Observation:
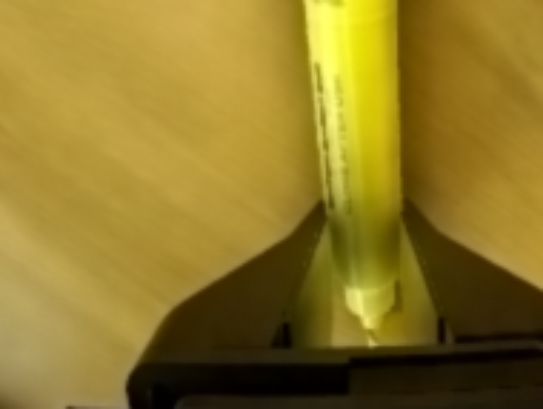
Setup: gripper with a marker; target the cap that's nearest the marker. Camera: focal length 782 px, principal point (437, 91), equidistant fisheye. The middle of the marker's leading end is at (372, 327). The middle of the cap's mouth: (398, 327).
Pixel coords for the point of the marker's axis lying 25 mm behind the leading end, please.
(366, 250)

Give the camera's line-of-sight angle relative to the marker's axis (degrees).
46°

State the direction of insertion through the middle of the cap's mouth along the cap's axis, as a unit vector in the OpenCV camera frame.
[0.01, 0.89, 0.46]

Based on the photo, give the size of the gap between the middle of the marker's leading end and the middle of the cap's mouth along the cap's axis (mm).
0.7 mm

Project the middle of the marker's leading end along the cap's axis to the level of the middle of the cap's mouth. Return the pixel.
(373, 329)

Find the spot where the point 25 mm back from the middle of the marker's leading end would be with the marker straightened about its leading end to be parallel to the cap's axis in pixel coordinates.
(365, 251)

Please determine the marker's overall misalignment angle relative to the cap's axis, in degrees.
1°
